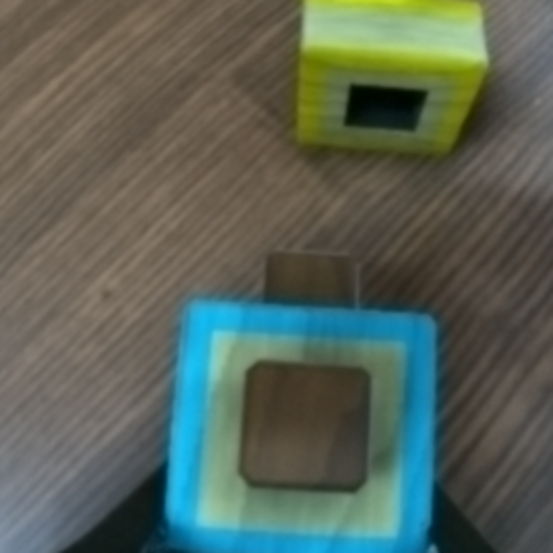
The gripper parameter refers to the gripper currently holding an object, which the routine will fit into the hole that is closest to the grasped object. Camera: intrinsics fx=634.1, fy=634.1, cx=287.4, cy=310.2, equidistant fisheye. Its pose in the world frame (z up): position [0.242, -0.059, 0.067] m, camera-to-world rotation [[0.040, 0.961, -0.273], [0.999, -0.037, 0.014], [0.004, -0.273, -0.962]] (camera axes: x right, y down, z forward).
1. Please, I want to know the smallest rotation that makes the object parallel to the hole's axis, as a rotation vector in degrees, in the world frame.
[0, 0, 0]

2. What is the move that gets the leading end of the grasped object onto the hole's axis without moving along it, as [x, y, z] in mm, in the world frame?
[1.2, 12.1, -6.2]

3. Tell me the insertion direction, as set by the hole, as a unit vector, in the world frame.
[-1.00, 0.10, 0.00]

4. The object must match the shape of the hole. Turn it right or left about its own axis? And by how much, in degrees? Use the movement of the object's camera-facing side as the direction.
0°

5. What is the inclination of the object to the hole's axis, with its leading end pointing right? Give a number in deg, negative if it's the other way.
0

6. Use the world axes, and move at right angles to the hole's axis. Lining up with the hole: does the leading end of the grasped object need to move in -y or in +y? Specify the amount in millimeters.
+y, 12.1 mm

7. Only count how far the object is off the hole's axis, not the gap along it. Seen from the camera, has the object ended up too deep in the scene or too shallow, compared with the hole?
Too shallow
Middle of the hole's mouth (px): [384, 109]
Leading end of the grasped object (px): [311, 263]
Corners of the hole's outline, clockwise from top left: [349, 83], [430, 90], [415, 132], [342, 126]
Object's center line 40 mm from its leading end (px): [295, 534]
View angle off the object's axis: 70°
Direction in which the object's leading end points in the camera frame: [0.06, -0.96, 0.28]
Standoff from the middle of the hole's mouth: 33.4 mm
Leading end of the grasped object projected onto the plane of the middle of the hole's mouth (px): [319, 84]
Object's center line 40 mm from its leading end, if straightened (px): [296, 534]
